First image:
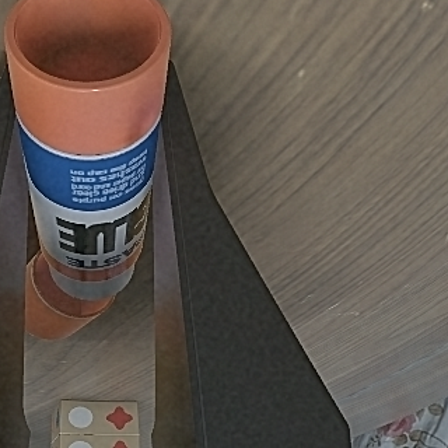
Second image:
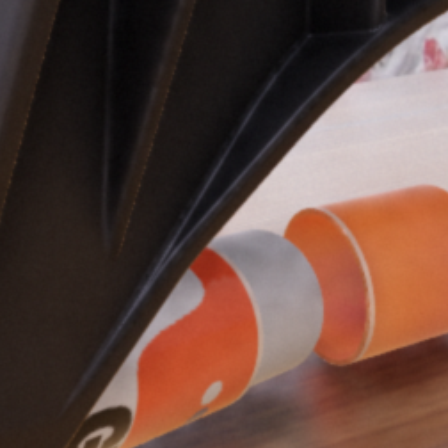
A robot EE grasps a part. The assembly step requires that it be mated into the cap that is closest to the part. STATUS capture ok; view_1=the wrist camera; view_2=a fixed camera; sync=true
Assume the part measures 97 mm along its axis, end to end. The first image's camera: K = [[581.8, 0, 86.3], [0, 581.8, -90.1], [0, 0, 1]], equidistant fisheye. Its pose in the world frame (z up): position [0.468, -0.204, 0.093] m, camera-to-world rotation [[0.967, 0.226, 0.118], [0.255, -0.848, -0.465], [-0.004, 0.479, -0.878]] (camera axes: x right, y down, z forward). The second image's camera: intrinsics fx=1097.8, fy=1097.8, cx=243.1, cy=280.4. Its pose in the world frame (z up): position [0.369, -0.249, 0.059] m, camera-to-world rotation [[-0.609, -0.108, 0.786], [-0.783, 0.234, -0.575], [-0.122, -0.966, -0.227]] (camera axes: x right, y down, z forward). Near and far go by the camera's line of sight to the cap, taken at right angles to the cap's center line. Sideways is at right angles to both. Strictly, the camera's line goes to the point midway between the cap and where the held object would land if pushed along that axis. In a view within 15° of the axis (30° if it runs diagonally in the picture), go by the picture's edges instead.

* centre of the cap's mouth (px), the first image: x=75, y=277
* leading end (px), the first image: x=91, y=262
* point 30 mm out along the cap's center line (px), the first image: x=120, y=234
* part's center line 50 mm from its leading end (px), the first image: x=90, y=177
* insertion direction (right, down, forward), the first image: [-0.40, 0.80, 0.44]
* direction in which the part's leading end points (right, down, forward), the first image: [0.01, 0.84, 0.54]
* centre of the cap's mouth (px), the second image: x=322, y=287
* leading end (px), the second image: x=262, y=301
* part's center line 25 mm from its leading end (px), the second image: x=162, y=334
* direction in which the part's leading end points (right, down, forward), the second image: [0.60, -0.18, 0.78]
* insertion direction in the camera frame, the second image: [0.87, -0.22, 0.45]
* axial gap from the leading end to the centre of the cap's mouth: 11.7 mm
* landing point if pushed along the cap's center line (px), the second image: x=321, y=285
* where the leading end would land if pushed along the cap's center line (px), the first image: x=75, y=277
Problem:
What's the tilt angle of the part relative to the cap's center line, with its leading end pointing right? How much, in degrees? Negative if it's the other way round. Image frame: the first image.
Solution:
16
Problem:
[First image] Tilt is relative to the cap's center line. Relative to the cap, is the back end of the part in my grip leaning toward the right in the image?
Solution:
No
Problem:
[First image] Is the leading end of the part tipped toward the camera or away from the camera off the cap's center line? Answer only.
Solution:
away
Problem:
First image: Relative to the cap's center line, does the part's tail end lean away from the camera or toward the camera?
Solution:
toward
